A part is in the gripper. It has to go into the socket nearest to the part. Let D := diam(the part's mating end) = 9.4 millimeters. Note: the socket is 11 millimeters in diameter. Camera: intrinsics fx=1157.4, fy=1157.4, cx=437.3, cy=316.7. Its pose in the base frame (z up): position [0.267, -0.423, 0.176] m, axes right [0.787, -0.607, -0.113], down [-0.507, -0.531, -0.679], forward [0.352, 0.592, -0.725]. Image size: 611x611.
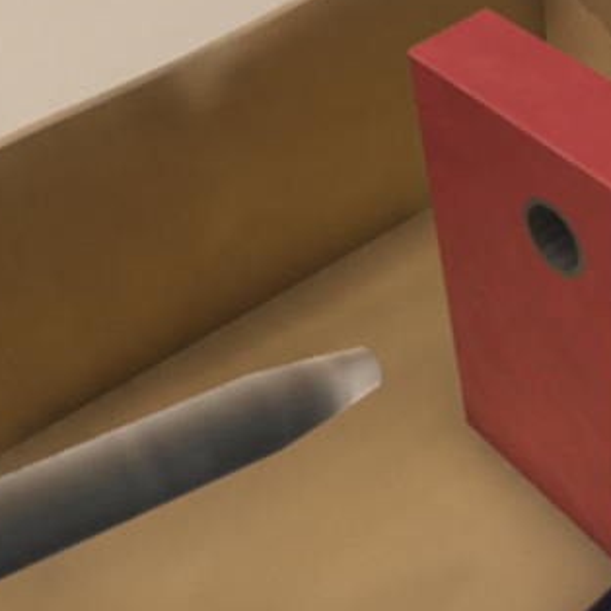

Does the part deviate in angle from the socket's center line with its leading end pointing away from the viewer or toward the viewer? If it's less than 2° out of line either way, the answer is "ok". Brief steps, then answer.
If it were straight, the part would be seen about 74° from end-on
It's seen about 64° from end-on
Its back end leans 74 - 64 = 10° toward the viewer, so its leading end points away from the viewer
=> Away
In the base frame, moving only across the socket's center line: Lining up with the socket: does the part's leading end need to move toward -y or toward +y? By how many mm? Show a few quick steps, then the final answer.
Move toward the bottom of the picture ≈ -1.2 mm, along [0.00, -0.77, -0.63]
Move away from the viewer ≈ -1.9 mm, along [0.00, 0.63, -0.77]
y: -1.2 × -0.77 + -1.9 × 0.63 = -0.3 mm
=> -y, 0.3 mm
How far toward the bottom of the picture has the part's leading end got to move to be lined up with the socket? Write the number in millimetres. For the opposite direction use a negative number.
-1.2
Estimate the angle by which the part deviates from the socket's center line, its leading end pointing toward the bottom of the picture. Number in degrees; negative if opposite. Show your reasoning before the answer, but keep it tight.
Leading end at [369, 366]
30 mm back along its center line: [169, 453]
If it were straight, that would be at [179, 489]
The difference has a component of 35.0 px toward the top of the picture
At about 7.95 px/mm, that's 35.0 / 7.95 = 4.4 mm
Its back end leans asin(4.4 / 30) = 8° that way, so its leading end points toward the bottom of the picture
=> 8
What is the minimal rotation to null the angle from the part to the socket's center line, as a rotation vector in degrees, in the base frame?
[0, -13, 0]
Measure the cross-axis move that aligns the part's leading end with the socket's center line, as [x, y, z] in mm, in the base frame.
[0.0, -0.2, 2.2]
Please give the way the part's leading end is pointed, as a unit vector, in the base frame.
[0.97, -0.01, -0.22]
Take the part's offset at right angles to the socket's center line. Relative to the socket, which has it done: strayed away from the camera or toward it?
away
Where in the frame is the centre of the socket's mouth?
[552, 237]
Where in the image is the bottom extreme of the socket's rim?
[573, 270]
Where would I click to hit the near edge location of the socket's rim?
[568, 227]
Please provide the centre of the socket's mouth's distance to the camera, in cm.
17.0 cm
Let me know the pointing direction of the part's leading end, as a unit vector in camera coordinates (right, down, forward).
[0.80, -0.34, 0.50]
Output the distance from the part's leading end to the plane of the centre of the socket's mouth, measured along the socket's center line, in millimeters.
33.3 mm
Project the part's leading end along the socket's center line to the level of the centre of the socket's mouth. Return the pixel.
[552, 248]
